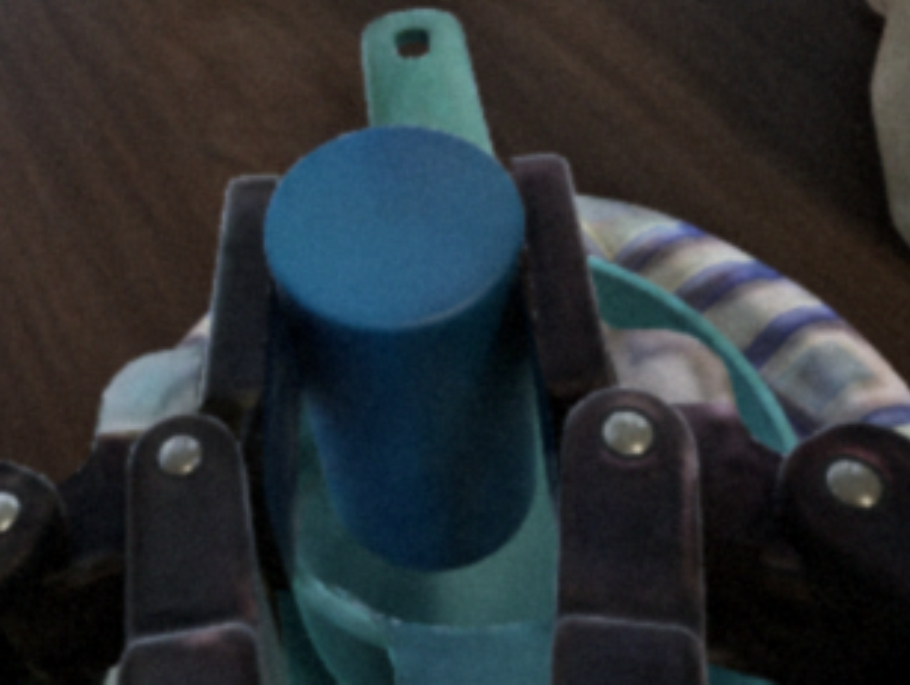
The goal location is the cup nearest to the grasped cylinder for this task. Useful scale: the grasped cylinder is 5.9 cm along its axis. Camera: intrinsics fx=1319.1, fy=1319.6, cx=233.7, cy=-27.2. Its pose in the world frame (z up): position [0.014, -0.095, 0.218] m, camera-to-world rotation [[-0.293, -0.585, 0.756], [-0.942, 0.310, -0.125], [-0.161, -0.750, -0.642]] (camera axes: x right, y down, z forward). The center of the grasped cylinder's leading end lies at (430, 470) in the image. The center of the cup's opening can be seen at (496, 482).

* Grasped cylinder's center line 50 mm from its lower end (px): (400, 264)
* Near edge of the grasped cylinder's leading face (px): (439, 575)
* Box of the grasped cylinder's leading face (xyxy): [326, 379, 537, 575]
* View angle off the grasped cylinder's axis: 28 deg
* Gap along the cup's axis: 7 mm
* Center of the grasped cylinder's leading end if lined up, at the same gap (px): (494, 457)
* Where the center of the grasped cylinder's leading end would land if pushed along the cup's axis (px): (434, 495)
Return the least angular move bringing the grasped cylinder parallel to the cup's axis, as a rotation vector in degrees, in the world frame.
[1, 0, 0]
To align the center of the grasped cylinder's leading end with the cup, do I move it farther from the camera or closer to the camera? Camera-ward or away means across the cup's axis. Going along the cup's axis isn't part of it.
Farther
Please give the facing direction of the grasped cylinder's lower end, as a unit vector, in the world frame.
[0.00, -0.01, -1.00]
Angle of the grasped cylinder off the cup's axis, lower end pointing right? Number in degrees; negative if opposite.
0
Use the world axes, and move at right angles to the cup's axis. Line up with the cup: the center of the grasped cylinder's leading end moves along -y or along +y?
-y
